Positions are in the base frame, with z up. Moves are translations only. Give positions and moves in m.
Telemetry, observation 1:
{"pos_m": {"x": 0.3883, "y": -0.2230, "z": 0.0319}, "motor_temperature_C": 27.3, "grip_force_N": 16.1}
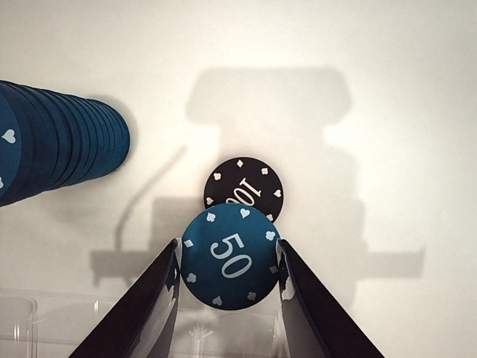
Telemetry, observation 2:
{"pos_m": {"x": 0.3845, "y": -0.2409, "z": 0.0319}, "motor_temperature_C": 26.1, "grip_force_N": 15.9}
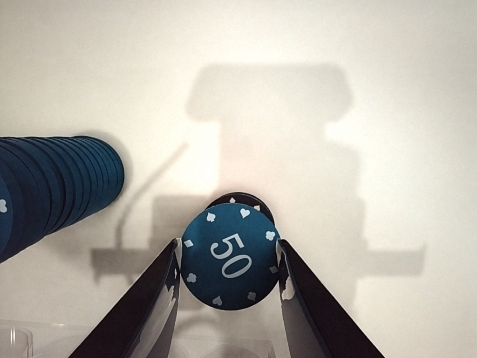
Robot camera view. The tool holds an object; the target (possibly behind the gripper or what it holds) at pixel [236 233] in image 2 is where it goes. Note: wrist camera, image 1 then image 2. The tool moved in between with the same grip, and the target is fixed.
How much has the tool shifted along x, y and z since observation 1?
{"x": -0.0038, "y": -0.0179, "z": 0.0000}

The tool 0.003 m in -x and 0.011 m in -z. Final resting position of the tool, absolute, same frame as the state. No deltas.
{"x": 0.3815, "y": -0.2409, "z": 0.0209}
